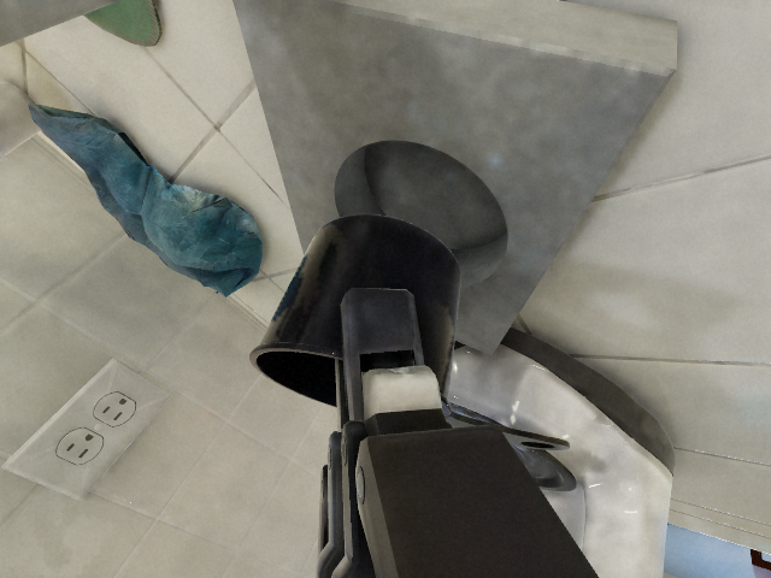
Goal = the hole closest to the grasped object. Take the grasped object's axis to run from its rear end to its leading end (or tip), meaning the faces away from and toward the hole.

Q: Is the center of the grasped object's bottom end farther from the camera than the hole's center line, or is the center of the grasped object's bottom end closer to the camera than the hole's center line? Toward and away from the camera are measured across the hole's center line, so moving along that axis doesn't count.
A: Farther
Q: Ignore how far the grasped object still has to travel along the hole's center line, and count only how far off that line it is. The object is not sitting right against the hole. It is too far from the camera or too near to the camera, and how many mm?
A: Too far from the camera, by 22 mm.
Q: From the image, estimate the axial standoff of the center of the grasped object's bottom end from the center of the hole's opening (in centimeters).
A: 0.9
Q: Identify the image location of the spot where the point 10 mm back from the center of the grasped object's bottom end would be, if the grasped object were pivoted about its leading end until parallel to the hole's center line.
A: [376, 279]
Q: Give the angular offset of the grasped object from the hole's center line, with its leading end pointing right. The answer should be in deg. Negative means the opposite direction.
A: -13
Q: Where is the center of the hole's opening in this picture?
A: [413, 227]
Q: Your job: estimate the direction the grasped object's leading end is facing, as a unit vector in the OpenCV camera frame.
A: [0.24, -0.83, 0.50]
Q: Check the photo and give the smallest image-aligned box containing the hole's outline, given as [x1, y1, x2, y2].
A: [334, 140, 507, 288]
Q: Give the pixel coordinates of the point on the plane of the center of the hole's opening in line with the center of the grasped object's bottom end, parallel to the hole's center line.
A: [394, 251]
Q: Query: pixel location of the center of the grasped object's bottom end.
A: [386, 264]
